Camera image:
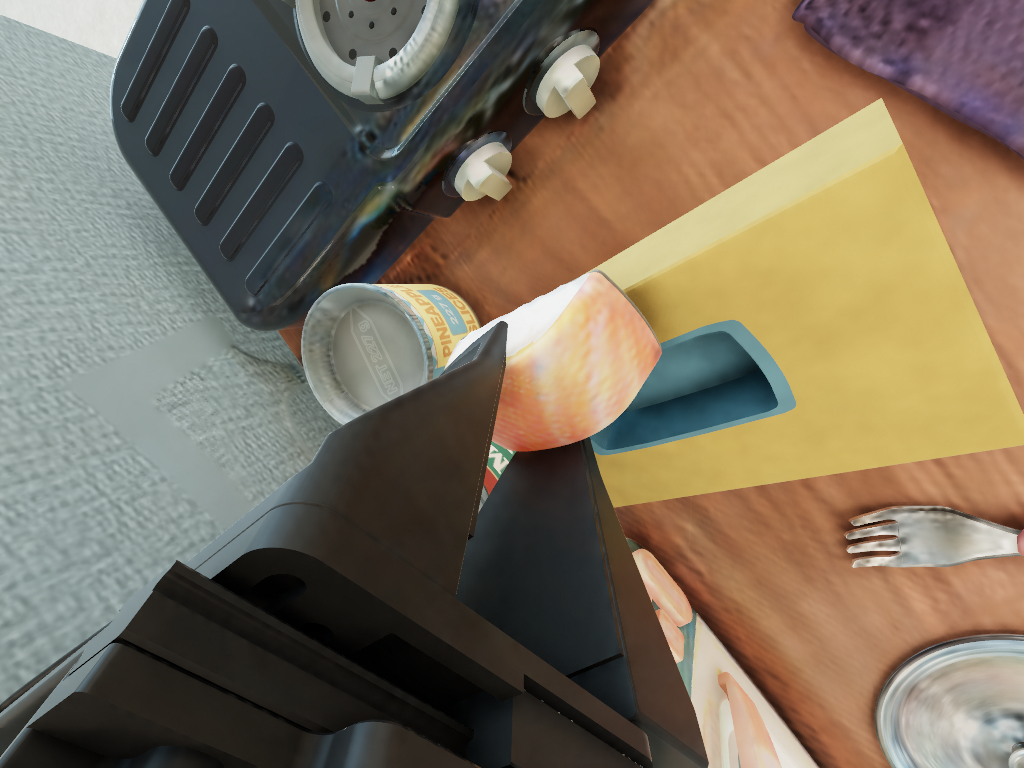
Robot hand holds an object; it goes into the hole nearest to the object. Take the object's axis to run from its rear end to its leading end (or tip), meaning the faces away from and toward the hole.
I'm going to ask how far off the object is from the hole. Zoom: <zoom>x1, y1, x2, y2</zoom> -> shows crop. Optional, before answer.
<zoom>300, 10, 900, 610</zoom>
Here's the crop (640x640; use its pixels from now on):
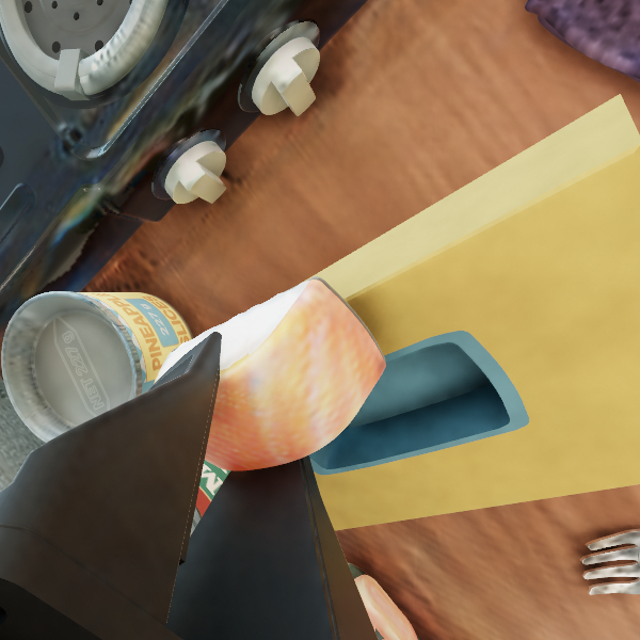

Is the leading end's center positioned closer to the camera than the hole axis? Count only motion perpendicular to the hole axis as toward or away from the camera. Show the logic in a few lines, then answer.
Leading end at (267, 354), hole at (378, 416)
Gap along the axis ≈ 5.3 mm
Pushed straight in, it lands at (273, 342)
Its miss has a component of 38.8 px closer to the camera
Scale that way ≈ 2.7 px/mm
Offset = 38.8 / 2.7 = 14.4 mm
So: Yes

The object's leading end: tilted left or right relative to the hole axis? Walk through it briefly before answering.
Leading end at (267, 354)
20 mm back along its center line: (236, 411)
If it were straight, that would be at (241, 409)
The difference has a component of 4.5 px left
At about 4.26 px/mm, that's 4.5 / 4.26 = 1.1 mm
Its rear end leans asin(1.1 / 20) = 3° that way, so its leading end points right
So: Right

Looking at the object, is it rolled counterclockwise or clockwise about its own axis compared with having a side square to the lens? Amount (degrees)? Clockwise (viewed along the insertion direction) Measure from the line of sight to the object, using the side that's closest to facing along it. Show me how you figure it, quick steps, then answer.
Across its leading end, its midline runs from (232, 316) to (299, 390)
Square to the camera, that would run from (220, 329) to (314, 380)
So it's rolled about 28° clockwise
So: Clockwise, 28 deg

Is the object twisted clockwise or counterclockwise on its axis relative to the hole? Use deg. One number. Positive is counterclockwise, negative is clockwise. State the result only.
-1

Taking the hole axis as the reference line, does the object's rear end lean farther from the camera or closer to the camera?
Farther

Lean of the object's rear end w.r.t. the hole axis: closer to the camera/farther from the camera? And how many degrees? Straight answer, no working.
Farther, 4 deg
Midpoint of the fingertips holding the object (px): (242, 391)
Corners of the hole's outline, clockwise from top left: (263, 410), (456, 334), (520, 424), (324, 473)
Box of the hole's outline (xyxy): [263, 334, 520, 473]
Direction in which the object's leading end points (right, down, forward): [0.41, -0.71, 0.57]
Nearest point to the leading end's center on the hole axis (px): (374, 430)
